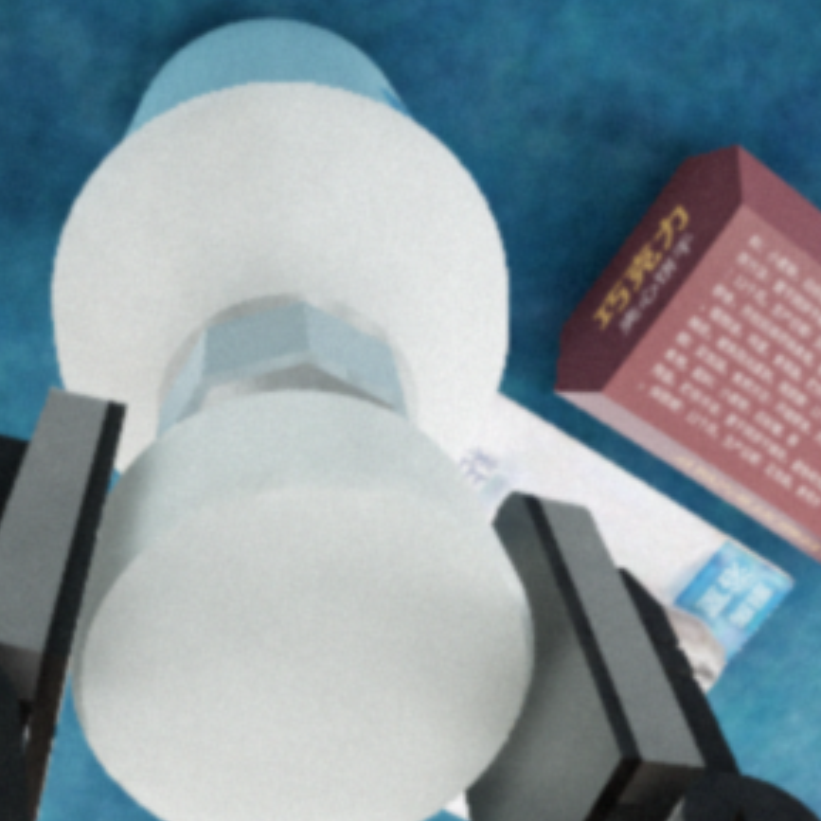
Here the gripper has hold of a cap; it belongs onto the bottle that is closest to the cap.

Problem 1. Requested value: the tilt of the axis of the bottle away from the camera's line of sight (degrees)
29.9

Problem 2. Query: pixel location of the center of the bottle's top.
[290, 475]

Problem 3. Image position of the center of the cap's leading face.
[290, 581]

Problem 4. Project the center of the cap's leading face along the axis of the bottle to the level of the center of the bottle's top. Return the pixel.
[284, 440]

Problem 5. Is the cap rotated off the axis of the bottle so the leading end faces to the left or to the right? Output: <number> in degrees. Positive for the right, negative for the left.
-2.9

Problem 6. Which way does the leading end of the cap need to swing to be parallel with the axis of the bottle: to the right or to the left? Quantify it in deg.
2.9 deg right

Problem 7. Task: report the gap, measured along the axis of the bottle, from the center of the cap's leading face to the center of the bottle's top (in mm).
26.5

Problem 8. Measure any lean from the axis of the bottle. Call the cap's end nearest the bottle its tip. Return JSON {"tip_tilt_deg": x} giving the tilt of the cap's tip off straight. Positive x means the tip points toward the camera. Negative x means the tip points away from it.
{"tip_tilt_deg": -5.8}

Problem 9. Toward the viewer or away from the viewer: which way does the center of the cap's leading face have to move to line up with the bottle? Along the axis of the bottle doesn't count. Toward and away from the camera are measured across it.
away

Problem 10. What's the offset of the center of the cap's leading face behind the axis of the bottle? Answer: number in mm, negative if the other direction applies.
-4.4

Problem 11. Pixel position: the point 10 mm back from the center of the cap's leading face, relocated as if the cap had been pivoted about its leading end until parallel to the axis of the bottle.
[293, 651]

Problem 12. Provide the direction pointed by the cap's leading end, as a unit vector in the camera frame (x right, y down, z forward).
[-0.03, -0.35, 0.93]

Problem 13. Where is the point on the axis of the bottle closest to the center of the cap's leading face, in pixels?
[297, 621]

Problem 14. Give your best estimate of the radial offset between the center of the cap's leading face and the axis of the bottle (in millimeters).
4.5
